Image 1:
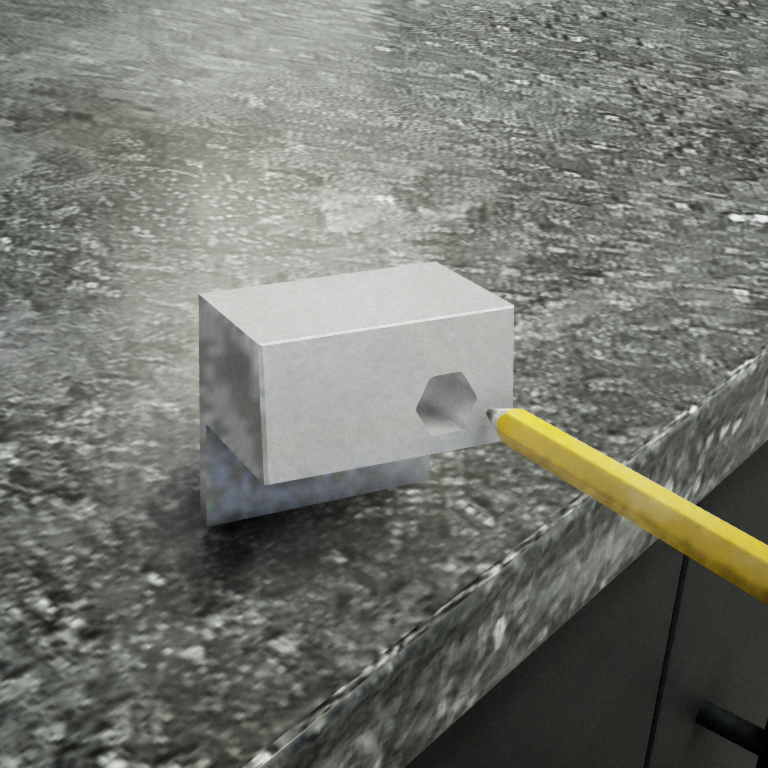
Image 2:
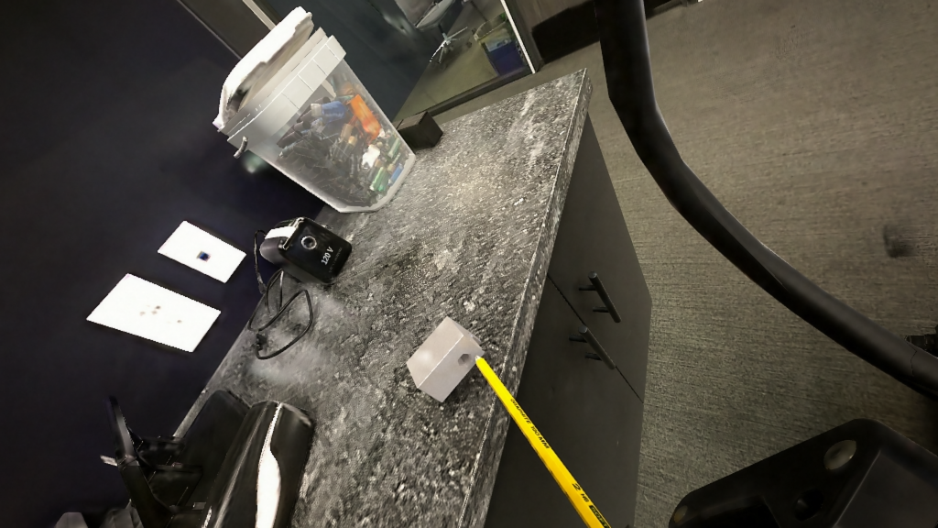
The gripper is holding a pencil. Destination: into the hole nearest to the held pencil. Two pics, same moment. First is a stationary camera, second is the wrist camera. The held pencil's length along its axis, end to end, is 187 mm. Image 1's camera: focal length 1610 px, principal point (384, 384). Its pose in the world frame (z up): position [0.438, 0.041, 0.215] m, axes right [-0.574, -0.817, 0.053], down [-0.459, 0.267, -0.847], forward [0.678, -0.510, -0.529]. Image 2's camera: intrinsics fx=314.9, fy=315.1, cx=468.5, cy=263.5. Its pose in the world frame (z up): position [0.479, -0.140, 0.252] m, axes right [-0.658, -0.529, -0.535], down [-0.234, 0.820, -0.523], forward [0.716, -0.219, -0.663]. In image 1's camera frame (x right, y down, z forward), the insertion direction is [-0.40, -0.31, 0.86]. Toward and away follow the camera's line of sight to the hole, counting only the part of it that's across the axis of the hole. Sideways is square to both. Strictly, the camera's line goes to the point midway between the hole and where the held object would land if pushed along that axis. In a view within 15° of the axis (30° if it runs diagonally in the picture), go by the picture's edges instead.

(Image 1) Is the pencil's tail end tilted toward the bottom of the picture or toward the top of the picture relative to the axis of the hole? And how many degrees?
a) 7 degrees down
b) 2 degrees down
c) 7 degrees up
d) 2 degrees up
d

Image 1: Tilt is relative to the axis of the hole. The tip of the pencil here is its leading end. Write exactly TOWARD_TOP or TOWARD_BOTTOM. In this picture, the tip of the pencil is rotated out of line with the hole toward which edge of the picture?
TOWARD_BOTTOM

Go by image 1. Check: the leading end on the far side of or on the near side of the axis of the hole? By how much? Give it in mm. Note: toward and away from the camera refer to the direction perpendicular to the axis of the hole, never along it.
far side, 8.1 mm

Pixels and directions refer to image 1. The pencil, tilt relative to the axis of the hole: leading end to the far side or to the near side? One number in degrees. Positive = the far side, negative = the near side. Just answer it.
4

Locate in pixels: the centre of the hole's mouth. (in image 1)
(446, 403)

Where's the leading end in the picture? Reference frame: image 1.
(489, 412)

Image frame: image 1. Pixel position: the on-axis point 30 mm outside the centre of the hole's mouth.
(519, 455)

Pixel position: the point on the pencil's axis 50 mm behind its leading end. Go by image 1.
(616, 486)

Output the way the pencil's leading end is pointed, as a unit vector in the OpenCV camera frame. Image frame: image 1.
[-0.38, -0.24, 0.90]

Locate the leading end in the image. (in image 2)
(475, 355)

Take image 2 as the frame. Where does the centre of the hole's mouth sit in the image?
(465, 360)

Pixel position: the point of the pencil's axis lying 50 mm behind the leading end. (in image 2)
(502, 393)

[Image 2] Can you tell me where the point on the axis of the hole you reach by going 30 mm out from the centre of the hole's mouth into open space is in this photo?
(481, 382)

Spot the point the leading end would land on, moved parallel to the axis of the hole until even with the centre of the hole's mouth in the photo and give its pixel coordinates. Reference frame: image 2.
(474, 354)

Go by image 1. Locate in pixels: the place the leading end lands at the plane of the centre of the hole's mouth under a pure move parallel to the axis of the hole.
(484, 409)
